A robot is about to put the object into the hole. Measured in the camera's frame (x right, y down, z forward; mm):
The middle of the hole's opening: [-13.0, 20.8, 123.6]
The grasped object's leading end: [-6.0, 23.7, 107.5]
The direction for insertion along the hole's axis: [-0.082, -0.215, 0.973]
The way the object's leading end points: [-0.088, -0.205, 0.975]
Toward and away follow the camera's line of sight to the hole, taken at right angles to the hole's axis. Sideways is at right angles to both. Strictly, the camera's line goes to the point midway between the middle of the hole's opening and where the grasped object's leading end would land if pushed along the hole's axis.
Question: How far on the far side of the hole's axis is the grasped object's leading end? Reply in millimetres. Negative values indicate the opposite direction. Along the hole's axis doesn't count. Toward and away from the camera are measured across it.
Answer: -1
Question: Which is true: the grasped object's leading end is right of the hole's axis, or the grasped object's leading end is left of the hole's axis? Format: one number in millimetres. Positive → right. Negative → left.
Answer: 6
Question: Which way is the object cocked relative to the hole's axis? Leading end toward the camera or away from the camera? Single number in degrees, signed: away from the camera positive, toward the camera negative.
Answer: 1
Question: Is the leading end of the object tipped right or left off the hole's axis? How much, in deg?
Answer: 0°
